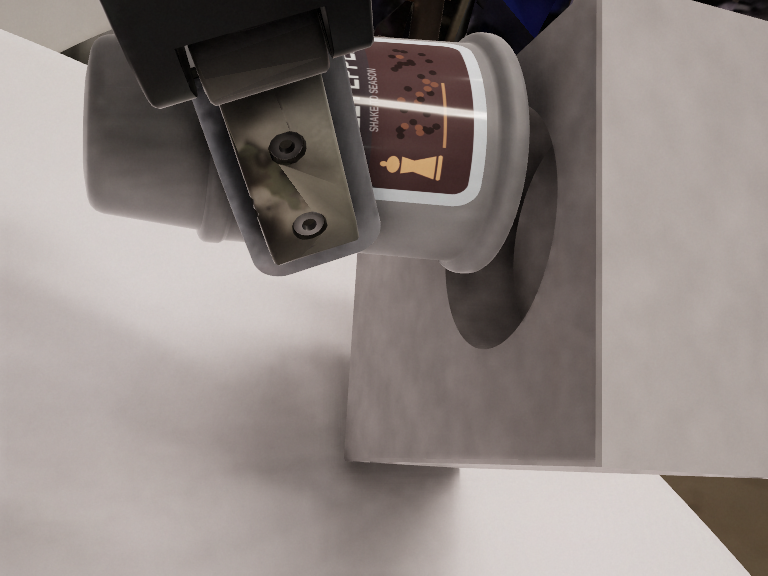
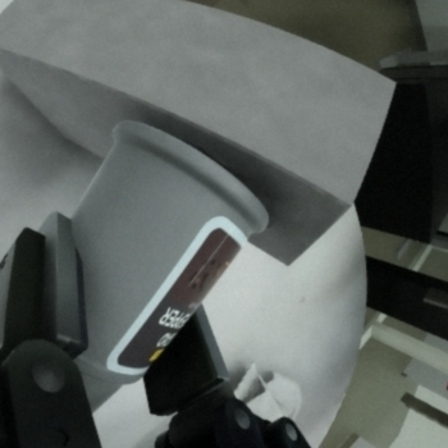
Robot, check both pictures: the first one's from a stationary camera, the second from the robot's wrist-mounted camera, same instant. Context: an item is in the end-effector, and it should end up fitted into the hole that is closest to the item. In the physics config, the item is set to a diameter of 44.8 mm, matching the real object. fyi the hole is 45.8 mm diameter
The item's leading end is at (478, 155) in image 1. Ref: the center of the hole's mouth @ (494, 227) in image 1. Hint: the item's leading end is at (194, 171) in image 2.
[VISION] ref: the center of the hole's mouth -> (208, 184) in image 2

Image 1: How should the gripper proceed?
Swing the item's rear end 6° toward the top of the picture, pivoting on its leading end. Shift the item 13 mm toward the bottom of the picture and 6 mm to the near side. Then guide it straight in.
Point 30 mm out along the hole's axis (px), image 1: (340, 202)
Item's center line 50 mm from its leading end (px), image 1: (211, 135)
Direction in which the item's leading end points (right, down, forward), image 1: [0.96, 0.03, 0.29]
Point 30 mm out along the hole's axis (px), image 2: (150, 271)
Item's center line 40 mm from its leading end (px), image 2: (104, 301)
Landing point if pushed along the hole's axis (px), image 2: (200, 161)
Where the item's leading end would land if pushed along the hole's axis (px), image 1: (493, 158)
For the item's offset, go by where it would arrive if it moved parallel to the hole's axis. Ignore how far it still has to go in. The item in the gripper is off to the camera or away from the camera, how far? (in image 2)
To the camera, 13 mm.
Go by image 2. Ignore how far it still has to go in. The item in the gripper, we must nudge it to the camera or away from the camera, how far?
Away from the camera, 13 mm.
